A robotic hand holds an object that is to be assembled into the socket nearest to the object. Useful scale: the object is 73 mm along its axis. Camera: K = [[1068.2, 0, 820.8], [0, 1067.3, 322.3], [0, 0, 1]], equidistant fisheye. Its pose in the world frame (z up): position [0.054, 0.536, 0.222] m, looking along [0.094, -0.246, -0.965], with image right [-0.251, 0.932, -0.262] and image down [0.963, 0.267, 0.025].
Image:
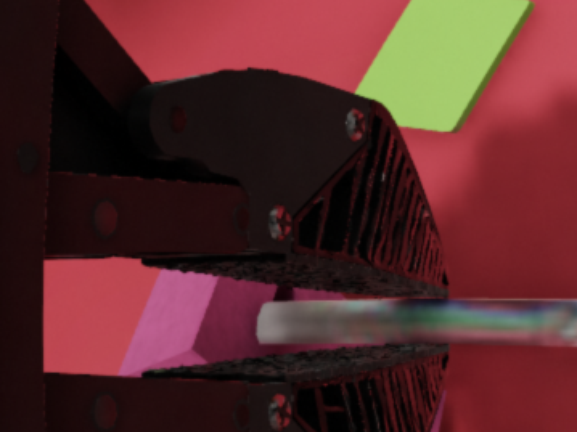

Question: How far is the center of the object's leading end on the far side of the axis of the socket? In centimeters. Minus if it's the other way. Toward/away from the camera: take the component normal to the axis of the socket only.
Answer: -0.97

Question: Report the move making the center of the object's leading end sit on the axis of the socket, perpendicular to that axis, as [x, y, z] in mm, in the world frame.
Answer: [-2.6, -1.5, -9.3]

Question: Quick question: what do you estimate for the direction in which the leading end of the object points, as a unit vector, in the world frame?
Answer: [0.26, -0.95, 0.19]

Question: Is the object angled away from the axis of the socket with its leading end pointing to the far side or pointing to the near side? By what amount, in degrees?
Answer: Near side, 7°
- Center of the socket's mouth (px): (286, 309)
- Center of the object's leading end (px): (264, 322)
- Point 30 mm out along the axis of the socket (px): (390, 270)
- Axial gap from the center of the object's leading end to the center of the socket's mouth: 0.15 cm
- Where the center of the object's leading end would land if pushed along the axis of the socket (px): (259, 324)
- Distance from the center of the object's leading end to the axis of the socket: 0.98 cm
